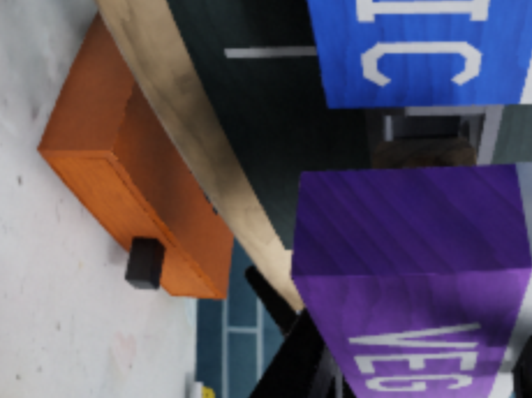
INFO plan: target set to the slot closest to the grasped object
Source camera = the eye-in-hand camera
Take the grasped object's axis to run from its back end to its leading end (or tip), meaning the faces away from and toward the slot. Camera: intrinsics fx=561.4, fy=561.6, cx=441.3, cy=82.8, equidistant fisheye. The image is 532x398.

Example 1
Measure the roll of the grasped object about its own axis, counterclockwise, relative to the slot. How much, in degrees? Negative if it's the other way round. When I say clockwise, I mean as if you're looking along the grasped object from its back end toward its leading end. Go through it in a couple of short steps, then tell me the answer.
Across its leading end, its midline runs from (385, 196) to (464, 193)
Matched to the slot, that would run from (385, 195) to (464, 193)
So it's rolled about 2° counterclockwise
Answer: +2
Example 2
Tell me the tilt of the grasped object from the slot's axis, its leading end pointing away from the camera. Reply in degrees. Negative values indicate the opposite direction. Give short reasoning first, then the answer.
Leading end at (425, 195)
30 mm back along its center line: (432, 332)
If it were straight, that would be at (432, 337)
The difference has a component of 4.2 px towards the camera
At about 1.14 px/mm, that's 4.2 / 1.14 = 3.7 mm
Its back end leans asin(3.7 / 30) = 7° that way, so its leading end points away from the camera
Answer: +7
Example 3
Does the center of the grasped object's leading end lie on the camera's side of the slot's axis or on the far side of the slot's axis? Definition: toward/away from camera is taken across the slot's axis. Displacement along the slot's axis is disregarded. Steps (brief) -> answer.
Leading end at (425, 195), slot at (431, 167)
Gap along the axis ≈ 12.6 mm
Pushed straight in, it lands at (422, 143)
Its miss has a component of 24.2 px towards the camera
Scale that way ≈ 2.24 px/mm
Offset = 24.2 / 2.24 = 10.8 mm
Answer: Camera's side
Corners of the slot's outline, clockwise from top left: (384, 117), (483, 115), (466, 204), (391, 206)
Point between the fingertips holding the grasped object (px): (428, 315)
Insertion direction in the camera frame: [-0.06, -0.79, 0.61]
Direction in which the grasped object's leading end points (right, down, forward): [-0.06, -0.71, 0.71]
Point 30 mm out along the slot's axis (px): (438, 290)
